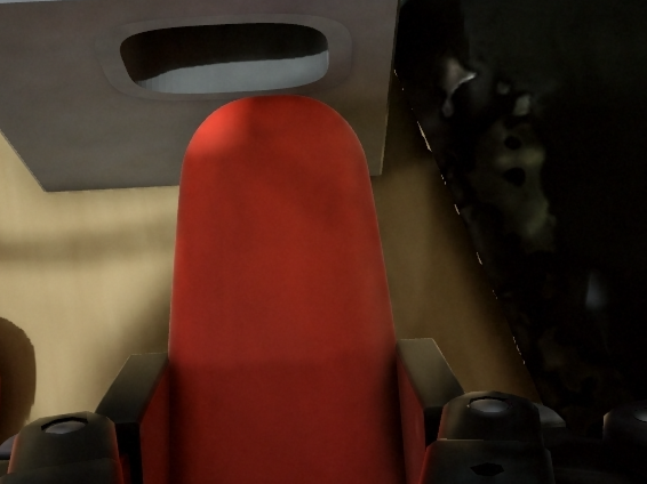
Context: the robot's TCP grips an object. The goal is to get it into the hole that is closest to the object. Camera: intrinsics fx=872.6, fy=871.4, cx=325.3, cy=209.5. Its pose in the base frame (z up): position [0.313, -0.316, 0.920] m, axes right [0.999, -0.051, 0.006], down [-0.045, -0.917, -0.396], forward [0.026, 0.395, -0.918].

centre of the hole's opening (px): x=226, y=60
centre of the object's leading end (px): x=272, y=105
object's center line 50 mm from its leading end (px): x=283, y=370
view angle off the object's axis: 65°
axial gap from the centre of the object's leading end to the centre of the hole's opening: 7.0 mm
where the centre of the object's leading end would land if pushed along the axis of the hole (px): x=271, y=74
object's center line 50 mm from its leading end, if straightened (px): x=280, y=365
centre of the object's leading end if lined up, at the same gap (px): x=227, y=92
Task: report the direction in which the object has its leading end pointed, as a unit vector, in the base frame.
[-0.01, 1.00, 0.09]
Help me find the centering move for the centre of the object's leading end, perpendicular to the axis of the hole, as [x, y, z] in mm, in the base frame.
[-8.1, 0.0, 5.5]
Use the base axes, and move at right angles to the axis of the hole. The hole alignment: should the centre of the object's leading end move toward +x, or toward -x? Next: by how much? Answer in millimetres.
-x, 8.1 mm
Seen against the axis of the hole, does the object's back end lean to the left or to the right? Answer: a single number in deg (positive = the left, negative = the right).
-1
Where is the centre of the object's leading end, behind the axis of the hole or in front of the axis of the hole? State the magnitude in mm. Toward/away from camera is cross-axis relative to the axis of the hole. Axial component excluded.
behind, 4.9 mm
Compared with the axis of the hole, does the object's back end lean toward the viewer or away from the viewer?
away
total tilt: 5°
